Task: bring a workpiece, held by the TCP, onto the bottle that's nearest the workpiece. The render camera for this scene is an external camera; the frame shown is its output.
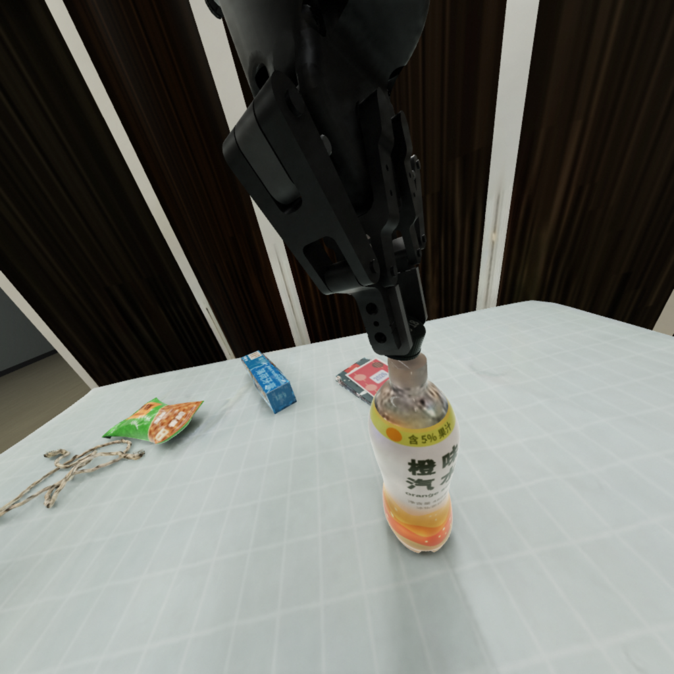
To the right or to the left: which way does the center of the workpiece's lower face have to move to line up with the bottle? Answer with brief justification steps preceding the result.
Lower end at (396, 345), bottle at (406, 359)
Gap along the axis ≈ 9.9 mm
Pushed straight on, it lands at (397, 358)
Its miss has a component of 9.3 px to the left
Scale that way ≈ 1.55 px/mm
Offset = 9.3 / 1.55 = 6.0 mm
Answer: Right
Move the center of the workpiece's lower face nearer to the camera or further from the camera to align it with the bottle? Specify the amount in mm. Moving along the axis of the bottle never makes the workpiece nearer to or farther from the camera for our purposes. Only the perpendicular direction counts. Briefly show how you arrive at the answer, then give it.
Lower end at (396, 345), bottle at (406, 359)
Gap along the axis ≈ 9.9 mm
Pushed straight on, it lands at (397, 358)
Its miss has a component of 1.5 px further from the camera
Scale that way ≈ 0.82 px/mm
Offset = 1.5 / 0.82 = 1.8 mm
Answer: Nearer, 1.8 mm
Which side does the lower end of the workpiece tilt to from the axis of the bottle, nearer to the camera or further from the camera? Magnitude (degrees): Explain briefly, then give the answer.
Lower end at (396, 345)
10 mm back along its center line: (400, 333)
If it were straight, that would be at (395, 331)
The difference has a component of 0.7 px nearer to the camera
At about 0.7 px/mm, that's 0.7 / 0.7 = 1.0 mm
Its back end leans asin(1.0 / 10) = 6° that way, so its lower end points further from the camera
Answer: Further, 6°
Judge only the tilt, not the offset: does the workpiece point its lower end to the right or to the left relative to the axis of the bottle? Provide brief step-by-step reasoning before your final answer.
Lower end at (396, 345)
10 mm back along its center line: (400, 333)
If it were straight, that would be at (395, 331)
The difference has a component of 4.8 px to the right
At about 1.63 px/mm, that's 4.8 / 1.63 = 2.9 mm
Its back end leans asin(2.9 / 10) = 17° that way, so its lower end points to the left
Answer: Left
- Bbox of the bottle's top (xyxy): [387, 349, 426, 370]
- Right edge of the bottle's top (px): (426, 358)
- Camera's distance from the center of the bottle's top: 14.7 cm
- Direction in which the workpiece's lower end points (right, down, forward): [-0.08, 0.81, 0.58]
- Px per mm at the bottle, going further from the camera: 0.8
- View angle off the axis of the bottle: 56°
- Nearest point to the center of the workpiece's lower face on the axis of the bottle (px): (405, 346)
